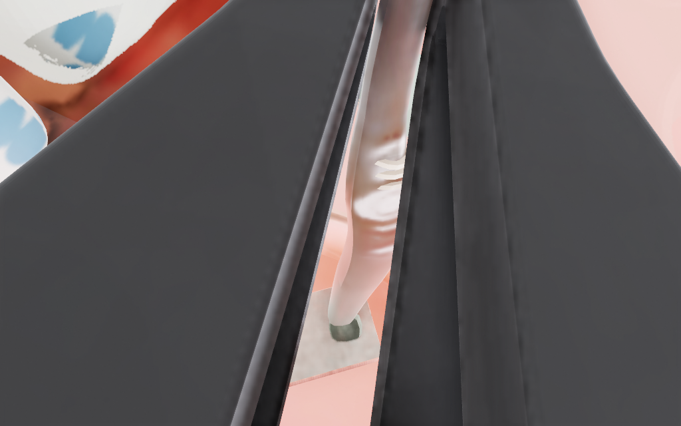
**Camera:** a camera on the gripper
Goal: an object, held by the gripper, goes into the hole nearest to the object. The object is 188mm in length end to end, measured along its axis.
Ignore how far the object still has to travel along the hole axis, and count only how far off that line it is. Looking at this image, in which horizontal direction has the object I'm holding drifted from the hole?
To the left.
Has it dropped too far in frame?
No
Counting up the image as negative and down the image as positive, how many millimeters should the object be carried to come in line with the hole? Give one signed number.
+3.1 mm
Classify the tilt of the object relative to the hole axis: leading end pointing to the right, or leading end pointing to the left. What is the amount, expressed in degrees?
Left, 1°
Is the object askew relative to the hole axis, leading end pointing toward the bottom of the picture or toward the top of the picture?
Down
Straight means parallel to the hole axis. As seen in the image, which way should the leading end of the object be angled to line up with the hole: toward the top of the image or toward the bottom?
top
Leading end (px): (340, 314)
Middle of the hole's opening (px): (345, 326)
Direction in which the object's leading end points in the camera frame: [-0.07, 0.36, 0.93]
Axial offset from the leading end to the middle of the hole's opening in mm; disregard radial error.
Unclear from nearly end-on: about 0 to 19 mm. A side view would settle it.
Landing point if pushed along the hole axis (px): (339, 316)
